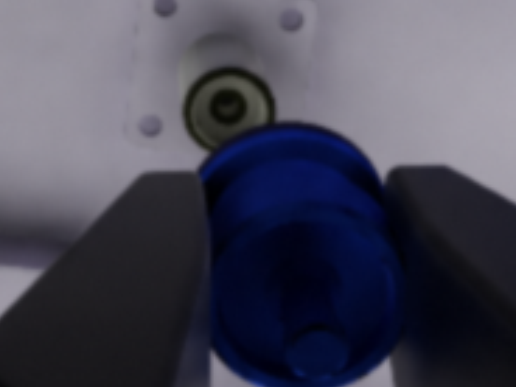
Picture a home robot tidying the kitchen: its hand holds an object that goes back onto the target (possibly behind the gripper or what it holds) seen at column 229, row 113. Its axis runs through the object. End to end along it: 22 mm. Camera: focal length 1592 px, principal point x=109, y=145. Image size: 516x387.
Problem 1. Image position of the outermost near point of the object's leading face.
x=261, y=119

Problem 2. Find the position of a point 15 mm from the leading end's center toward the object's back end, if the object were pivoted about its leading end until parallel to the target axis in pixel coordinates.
x=305, y=290

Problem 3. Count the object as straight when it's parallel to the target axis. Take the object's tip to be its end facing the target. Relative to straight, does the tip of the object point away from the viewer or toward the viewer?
toward

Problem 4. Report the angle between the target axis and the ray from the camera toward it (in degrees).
16

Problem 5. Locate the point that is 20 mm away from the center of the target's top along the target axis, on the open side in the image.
x=244, y=181

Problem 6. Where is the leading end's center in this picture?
x=283, y=212

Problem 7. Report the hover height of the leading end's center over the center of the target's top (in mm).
30.4

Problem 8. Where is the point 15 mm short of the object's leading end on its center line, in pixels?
x=305, y=301

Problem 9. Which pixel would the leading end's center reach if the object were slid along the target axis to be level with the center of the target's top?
x=253, y=102

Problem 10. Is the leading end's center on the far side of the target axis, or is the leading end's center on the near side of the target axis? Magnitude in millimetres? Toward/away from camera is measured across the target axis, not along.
0.5 mm to the near side
